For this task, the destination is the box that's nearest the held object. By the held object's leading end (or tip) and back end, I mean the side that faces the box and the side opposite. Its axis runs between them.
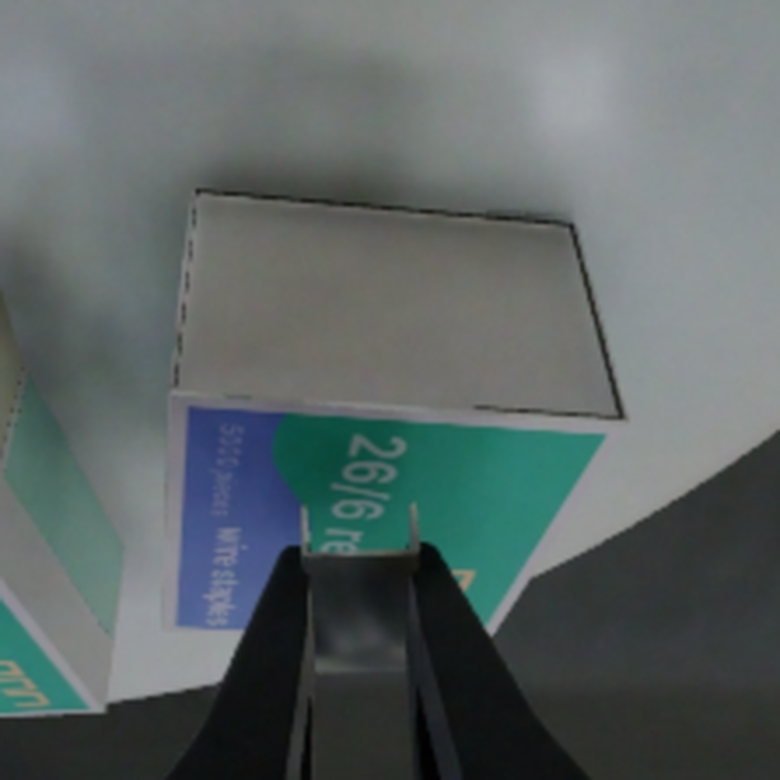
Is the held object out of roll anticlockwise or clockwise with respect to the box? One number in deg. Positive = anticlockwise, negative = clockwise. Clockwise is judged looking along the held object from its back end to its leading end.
+9
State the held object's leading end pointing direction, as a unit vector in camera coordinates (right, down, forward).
[-0.01, -0.72, 0.70]
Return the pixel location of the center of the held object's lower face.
(358, 570)
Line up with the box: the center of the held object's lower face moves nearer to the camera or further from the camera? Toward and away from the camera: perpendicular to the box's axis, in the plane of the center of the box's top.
further
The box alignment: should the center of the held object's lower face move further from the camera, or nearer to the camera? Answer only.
further
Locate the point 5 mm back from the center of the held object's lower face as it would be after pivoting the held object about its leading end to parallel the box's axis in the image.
(360, 611)
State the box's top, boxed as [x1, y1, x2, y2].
[159, 392, 634, 647]
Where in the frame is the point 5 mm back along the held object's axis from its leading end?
(360, 611)
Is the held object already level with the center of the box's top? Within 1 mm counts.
no
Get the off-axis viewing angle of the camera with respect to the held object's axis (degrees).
63
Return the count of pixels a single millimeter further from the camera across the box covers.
3.4
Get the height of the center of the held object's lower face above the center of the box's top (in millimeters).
10.6
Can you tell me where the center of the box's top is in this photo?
(359, 545)
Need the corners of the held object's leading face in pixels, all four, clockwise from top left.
(301, 506), (416, 502), (406, 624), (311, 627)
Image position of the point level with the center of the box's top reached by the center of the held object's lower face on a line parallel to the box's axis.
(355, 491)
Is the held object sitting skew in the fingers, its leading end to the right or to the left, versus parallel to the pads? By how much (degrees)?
0 deg
